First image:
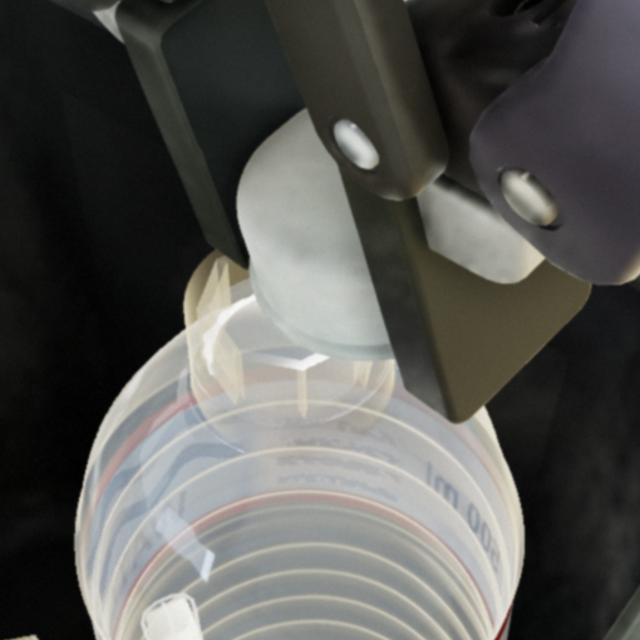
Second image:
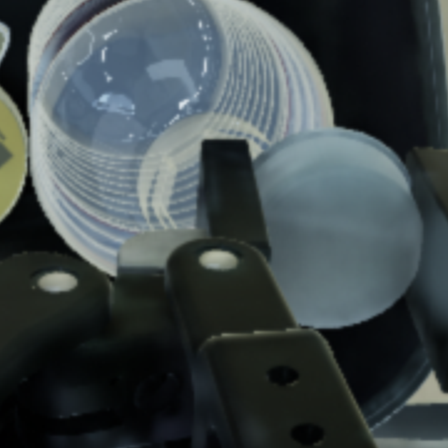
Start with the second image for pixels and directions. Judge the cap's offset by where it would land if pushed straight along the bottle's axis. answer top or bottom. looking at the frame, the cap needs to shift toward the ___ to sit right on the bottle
bottom
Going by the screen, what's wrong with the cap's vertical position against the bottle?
It's high
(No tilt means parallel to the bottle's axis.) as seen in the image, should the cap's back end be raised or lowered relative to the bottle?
it should be raised.
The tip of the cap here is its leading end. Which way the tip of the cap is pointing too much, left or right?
It points too much to the right.
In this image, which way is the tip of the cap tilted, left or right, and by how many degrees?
Right, 6 degrees
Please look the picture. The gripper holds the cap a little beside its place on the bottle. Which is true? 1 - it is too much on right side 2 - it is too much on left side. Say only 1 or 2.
1
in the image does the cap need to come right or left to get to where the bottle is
left
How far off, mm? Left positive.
-12.9 mm
